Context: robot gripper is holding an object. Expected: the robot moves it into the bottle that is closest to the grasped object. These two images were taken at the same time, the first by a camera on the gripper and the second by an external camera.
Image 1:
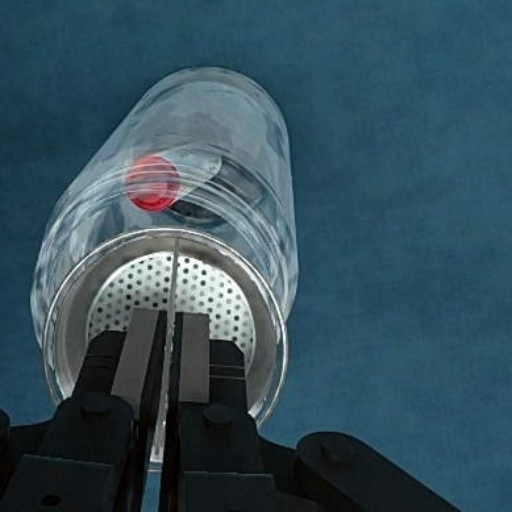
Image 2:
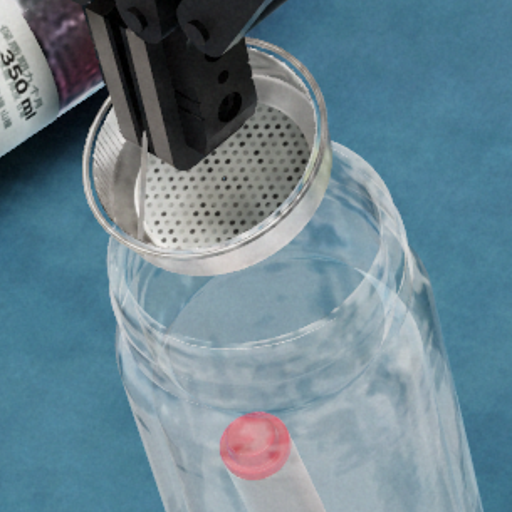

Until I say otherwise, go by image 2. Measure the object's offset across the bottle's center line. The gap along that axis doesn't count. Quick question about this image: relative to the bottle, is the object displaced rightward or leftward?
It's displaced leftward.

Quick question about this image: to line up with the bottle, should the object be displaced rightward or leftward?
It should be displaced rightward.

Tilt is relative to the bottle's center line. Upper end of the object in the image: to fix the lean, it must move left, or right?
right

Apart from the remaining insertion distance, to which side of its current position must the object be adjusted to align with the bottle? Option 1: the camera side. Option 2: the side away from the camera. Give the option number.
1

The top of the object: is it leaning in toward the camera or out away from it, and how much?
In toward the camera, 7.9 degrees

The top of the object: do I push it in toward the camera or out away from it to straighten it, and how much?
Out away from the camera, 7.9 degrees

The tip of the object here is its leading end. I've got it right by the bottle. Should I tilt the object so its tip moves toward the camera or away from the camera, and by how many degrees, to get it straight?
Tip toward the camera, 7.9°
